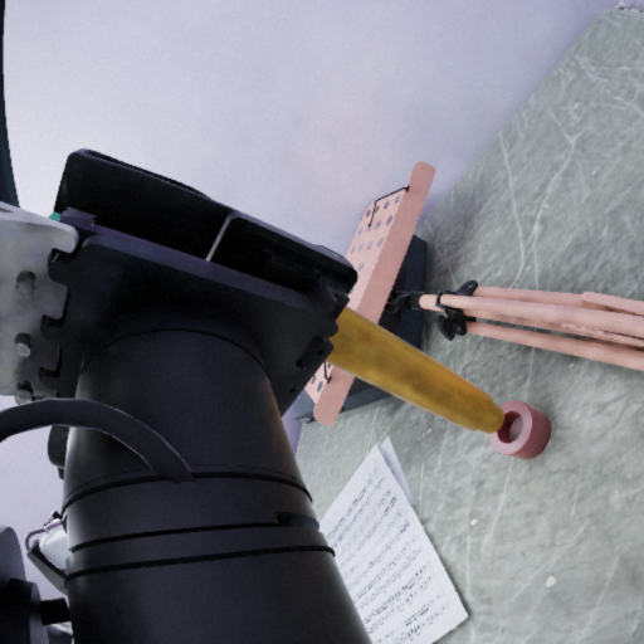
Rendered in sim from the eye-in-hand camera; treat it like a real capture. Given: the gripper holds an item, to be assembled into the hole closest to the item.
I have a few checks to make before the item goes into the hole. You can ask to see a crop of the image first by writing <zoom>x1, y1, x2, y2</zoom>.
<zoom>380, 330, 570, 520</zoom>
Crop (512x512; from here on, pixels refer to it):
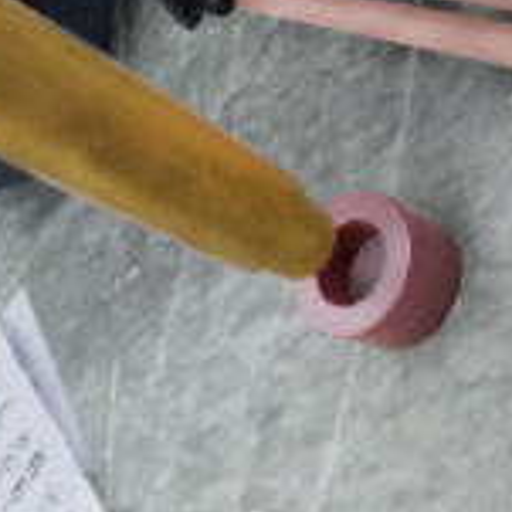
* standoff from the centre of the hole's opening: 29.2 mm
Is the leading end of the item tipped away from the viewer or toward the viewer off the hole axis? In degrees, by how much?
0 degrees
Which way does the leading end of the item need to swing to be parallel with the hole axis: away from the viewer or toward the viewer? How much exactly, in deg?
0 degrees
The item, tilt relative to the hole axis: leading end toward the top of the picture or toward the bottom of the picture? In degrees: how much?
6 degrees down
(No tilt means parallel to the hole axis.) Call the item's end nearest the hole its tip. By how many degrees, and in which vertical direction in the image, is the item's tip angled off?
6° down
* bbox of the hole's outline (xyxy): [315, 219, 385, 307]
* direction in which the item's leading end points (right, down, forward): [0.85, 0.47, 0.23]
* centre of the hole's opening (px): (349, 263)
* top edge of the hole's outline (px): (365, 220)
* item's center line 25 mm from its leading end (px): (253, 215)
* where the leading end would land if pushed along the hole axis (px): (361, 263)
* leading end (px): (305, 244)
